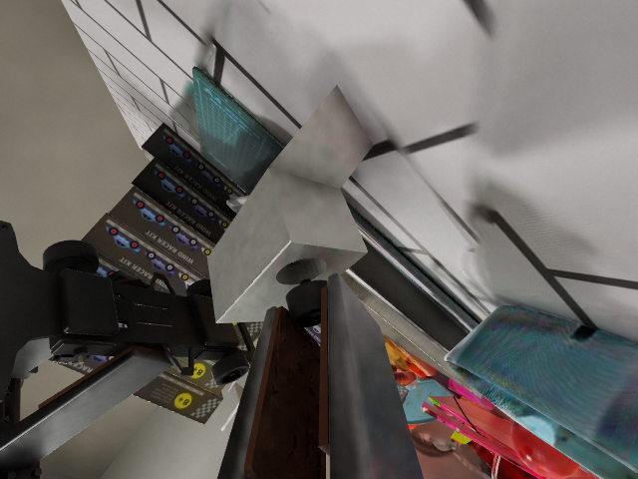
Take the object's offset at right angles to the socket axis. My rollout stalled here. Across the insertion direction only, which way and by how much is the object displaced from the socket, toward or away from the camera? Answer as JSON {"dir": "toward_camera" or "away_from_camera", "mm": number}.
{"dir": "away_from_camera", "mm": 2.6}
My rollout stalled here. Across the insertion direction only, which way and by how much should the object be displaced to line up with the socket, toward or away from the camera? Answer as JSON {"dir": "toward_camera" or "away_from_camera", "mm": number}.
{"dir": "toward_camera", "mm": 2.6}
